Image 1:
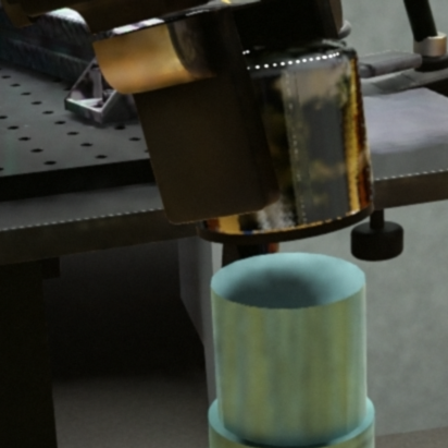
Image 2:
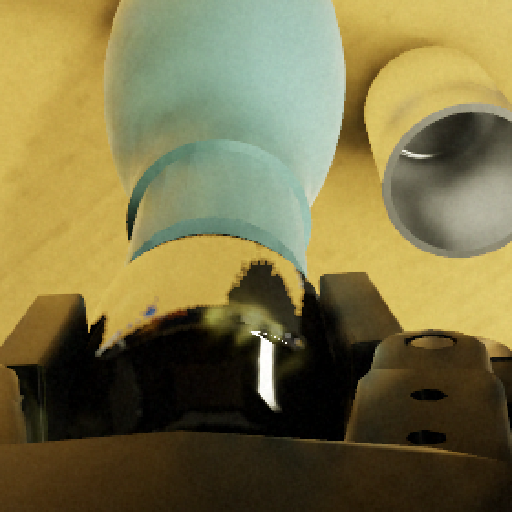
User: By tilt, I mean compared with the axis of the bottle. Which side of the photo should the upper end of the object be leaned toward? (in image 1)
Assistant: The right.
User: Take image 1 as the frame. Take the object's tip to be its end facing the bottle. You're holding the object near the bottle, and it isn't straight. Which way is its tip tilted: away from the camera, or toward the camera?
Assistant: toward
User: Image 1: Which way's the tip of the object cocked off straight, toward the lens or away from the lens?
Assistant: Toward
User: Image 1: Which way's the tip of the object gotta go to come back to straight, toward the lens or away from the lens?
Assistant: Away
